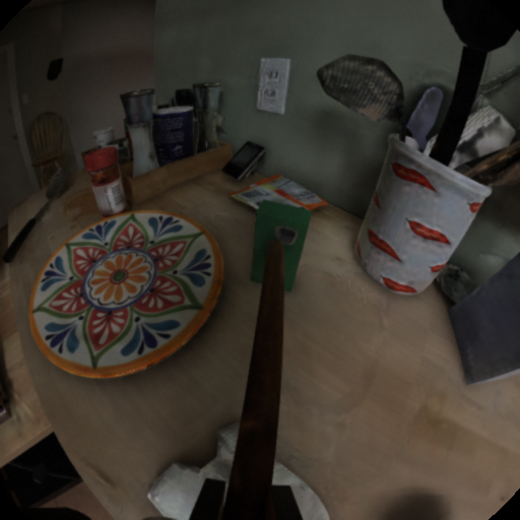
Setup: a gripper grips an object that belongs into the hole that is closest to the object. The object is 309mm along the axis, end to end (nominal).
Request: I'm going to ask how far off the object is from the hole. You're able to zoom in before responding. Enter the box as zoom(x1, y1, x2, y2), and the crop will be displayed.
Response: zoom(230, 210, 340, 320)
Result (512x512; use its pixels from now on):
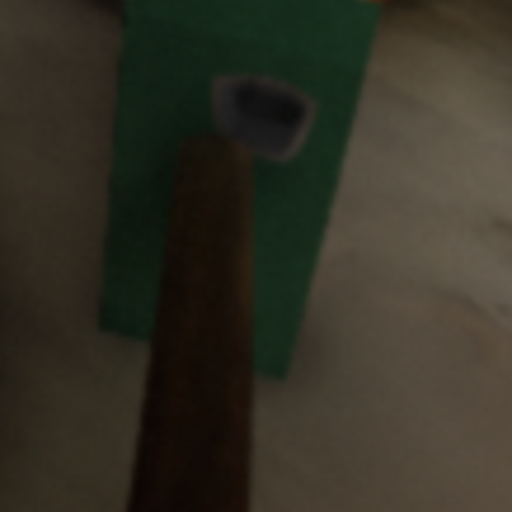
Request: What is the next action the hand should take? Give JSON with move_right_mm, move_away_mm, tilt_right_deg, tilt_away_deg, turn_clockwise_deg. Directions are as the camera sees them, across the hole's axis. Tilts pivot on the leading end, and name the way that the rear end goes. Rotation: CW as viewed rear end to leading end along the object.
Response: {"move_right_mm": 5.8, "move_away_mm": -8.1, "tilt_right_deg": -8, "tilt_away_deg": 13, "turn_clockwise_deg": 0}
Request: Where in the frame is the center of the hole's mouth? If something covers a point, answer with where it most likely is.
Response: (261, 117)
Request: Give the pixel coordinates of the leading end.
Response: (213, 161)
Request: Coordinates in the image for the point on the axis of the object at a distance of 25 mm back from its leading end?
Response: (208, 227)
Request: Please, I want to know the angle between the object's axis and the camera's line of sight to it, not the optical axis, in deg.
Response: 29
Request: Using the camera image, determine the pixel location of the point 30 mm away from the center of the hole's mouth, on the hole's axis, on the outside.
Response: (227, 210)
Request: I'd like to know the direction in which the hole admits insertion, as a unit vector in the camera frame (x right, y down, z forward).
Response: [0.29, -0.64, 0.71]
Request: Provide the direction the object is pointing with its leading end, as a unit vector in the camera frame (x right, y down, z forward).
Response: [0.09, -0.53, 0.84]
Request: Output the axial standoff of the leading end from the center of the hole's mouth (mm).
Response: 8.7
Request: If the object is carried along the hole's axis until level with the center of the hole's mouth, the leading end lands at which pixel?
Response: (223, 136)
